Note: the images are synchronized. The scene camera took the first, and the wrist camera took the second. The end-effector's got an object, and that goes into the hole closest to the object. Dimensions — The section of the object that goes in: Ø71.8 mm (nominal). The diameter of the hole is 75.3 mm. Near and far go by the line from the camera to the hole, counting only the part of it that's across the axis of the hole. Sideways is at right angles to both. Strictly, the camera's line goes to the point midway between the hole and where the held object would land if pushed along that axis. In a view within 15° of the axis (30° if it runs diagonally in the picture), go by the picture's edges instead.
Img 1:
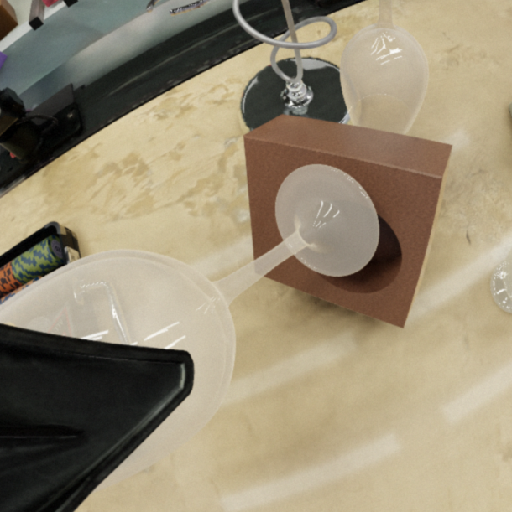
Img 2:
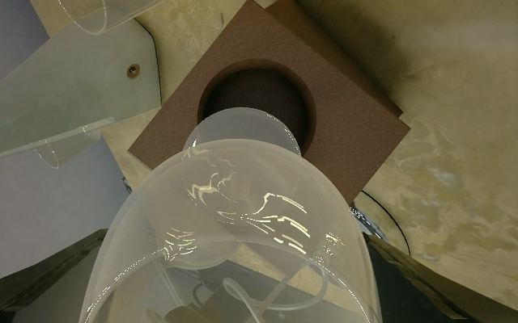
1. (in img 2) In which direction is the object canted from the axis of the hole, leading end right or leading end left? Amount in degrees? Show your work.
Leading end at (241, 167)
50 mm back along its center line: (240, 189)
If it were straight, that would be at (241, 172)
The difference has a component of 0.6 px left
At about 2.03 px/mm, that's 0.6 / 2.03 = 0.3 mm
Its tail end leans asin(0.3 / 50) = 0° that way
Final answer: 0 deg

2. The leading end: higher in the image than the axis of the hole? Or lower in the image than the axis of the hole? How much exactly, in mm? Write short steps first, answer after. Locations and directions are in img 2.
Leading end at (241, 167), hole at (257, 118)
Gap along the axis ≈ 16.3 mm
Pushed straight in, it lands at (241, 165)
Its miss has a component of 47.2 px down in the image
Scale that way ≈ 1.59 px/mm
Offset = 47.2 / 1.59 = 29.7 mm
Final answer: lower, 29.7 mm

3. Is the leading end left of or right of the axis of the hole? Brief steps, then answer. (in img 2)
Leading end at (241, 167), hole at (257, 118)
Gap along the axis ≈ 16.3 mm
Pushed straight in, it lands at (241, 165)
Its miss has a component of 15.2 px left
Scale that way ≈ 1.59 px/mm
Offset = 15.2 / 1.59 = 9.6 mm
Final answer: left

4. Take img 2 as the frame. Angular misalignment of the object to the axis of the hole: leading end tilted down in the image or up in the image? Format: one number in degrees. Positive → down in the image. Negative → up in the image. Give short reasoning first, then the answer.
Leading end at (241, 167)
50 mm back along its center line: (240, 189)
If it were straight, that would be at (241, 172)
The difference has a component of 16.9 px down in the image
At about 2.02 px/mm, that's 16.9 / 2.02 = 8.4 mm
Its tail end leans asin(8.4 / 50) = 10° that way, so its leading end points up in the image
Final answer: -10
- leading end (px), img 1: (325, 221)
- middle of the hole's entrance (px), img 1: (348, 249)
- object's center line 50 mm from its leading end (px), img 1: (275, 256)
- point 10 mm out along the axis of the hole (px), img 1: (342, 258)
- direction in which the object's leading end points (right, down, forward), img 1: [0.65, -0.31, 0.69]
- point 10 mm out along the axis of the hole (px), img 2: (257, 117)
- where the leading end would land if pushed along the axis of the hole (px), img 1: (335, 209)
